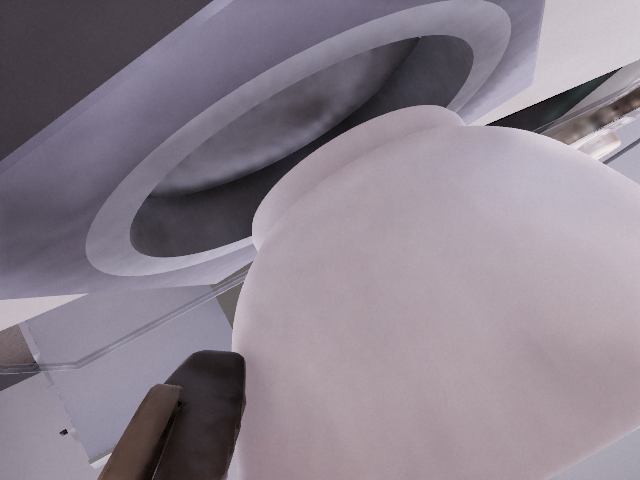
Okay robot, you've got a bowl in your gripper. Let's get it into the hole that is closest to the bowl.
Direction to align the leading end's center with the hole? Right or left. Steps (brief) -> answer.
Leading end at (355, 182), hole at (307, 162)
Gap along the axis ≈ 6.2 mm
Pushed straight in, it lands at (343, 161)
Its miss has a component of 31.2 px right
Scale that way ≈ 4.31 px/mm
Offset = 31.2 / 4.31 = 7.2 mm
Answer: Left
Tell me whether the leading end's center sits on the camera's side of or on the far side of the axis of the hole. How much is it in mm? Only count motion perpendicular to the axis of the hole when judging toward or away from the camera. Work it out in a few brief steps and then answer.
Leading end at (355, 182), hole at (307, 162)
Gap along the axis ≈ 6.2 mm
Pushed straight in, it lands at (343, 161)
Its miss has a component of 17.1 px away from the camera
Scale that way ≈ 1.17 px/mm
Offset = 17.1 / 1.17 = 14.6 mm
Answer: Far side, 14.6 mm
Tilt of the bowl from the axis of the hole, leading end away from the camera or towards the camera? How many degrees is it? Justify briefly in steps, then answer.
If it were straight, the bowl would be seen about 77° from end-on
It's seen about 69° from end-on
Its tail end leans 77 - 69 = 8° towards the camera, so its leading end points away from the camera
Answer: Away, 8°
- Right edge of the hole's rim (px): (472, 64)
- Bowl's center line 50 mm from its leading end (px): (466, 366)
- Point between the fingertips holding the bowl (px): (254, 382)
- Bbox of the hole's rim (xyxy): [129, 34, 473, 257]
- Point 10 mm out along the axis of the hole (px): (329, 200)
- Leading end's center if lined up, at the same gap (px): (321, 185)
